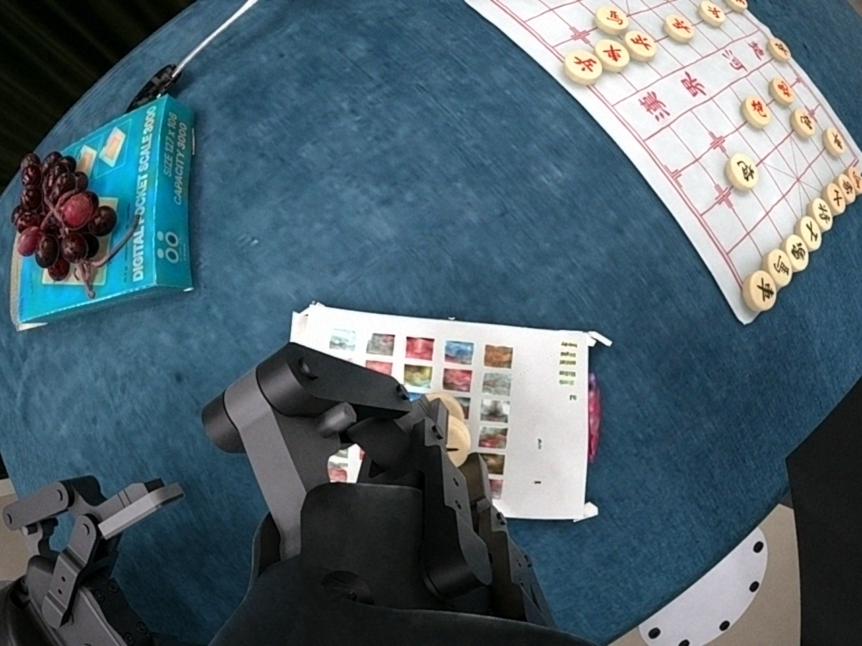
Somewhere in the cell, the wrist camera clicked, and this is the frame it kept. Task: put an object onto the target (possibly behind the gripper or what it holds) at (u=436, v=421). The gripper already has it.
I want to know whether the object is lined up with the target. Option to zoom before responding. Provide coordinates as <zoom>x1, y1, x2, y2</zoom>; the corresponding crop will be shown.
<zoom>370, 350, 520, 500</zoom>
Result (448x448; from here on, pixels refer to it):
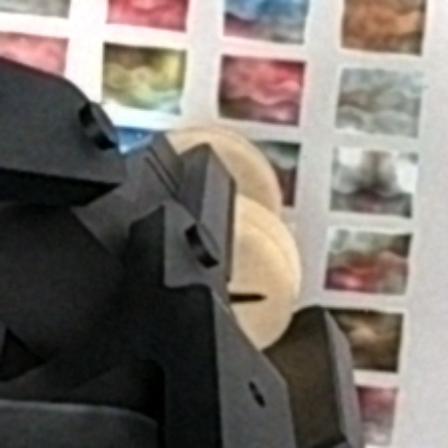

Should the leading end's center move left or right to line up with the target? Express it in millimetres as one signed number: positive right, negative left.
-2.8

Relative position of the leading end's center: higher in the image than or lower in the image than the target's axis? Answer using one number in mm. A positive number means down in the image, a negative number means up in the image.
6.4

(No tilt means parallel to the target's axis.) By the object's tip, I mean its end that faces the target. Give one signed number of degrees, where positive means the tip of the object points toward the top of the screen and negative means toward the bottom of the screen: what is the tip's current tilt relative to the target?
19
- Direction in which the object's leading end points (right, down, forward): [0.21, -0.24, 0.95]
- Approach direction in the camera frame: [0.05, 0.09, 0.99]

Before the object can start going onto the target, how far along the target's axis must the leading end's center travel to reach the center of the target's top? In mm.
Can't tell exactly from nearly end-on: about 0 to 19 mm. A side view would settle it.
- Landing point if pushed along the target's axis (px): (217, 253)
